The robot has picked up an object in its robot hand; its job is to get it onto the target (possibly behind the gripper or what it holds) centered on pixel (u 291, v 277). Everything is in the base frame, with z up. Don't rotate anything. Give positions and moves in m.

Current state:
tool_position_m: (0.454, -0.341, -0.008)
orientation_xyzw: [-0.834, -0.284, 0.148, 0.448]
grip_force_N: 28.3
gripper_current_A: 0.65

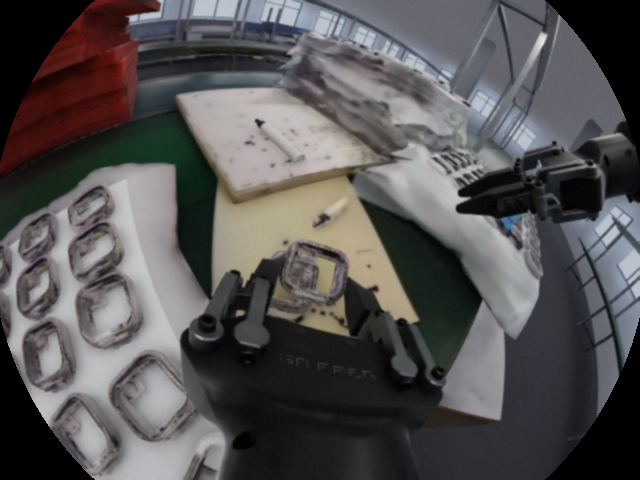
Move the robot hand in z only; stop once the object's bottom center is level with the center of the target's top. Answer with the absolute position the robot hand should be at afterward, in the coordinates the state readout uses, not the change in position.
(0.454, -0.341, -0.017)

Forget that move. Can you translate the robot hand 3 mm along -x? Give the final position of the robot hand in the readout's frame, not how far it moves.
(0.451, -0.341, -0.008)

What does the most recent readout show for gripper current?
0.65 A
